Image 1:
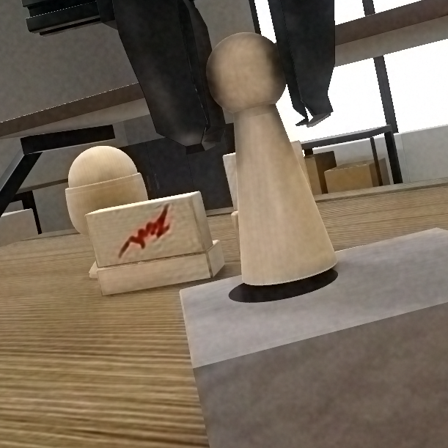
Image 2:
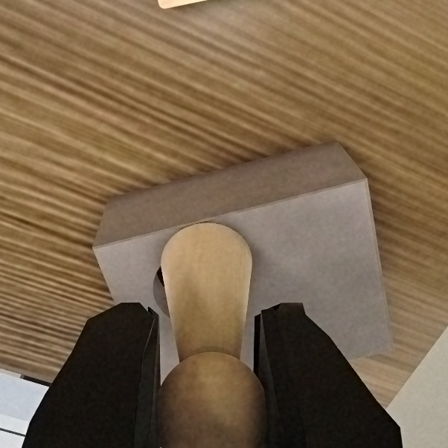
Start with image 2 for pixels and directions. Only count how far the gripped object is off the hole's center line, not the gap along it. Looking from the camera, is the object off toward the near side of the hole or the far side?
Near side
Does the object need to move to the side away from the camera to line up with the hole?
Yes
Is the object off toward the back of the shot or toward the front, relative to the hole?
Toward the front
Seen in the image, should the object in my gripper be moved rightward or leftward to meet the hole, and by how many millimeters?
Leftward, 1.8 mm
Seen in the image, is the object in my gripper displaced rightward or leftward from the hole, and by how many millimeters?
Rightward, 1.8 mm
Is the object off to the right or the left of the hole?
It's off to the right.
